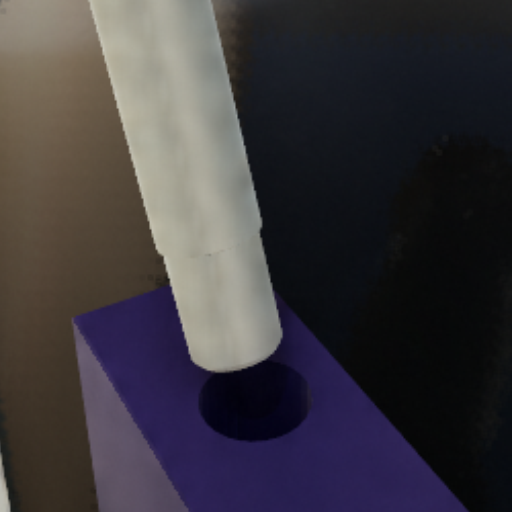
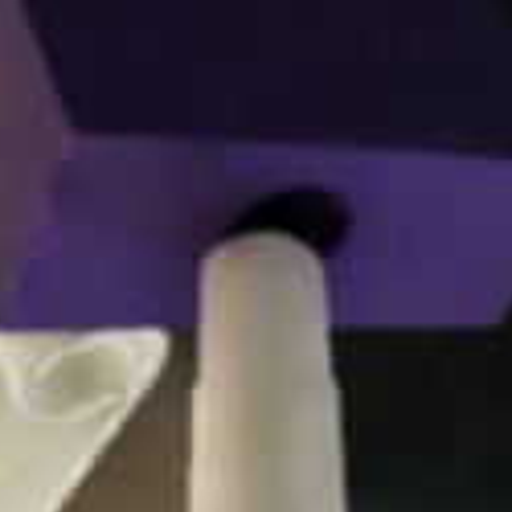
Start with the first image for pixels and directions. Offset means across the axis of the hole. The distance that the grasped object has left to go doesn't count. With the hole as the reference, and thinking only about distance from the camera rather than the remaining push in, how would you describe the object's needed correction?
Closer to the camera
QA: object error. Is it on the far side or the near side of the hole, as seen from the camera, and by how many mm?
Far side, 4 mm
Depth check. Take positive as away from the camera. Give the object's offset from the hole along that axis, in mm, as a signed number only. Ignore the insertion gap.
+4
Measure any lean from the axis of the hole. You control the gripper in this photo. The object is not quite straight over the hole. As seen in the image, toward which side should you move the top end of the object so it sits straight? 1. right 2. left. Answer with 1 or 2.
1
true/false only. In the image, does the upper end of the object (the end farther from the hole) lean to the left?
true
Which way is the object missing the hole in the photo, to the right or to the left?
It's missing it to the left.
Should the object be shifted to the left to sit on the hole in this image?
No
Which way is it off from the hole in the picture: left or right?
Left
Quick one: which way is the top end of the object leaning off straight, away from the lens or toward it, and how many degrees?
Away from the lens, 15.5°
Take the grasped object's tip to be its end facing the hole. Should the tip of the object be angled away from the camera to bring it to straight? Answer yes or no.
yes
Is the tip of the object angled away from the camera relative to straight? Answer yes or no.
no
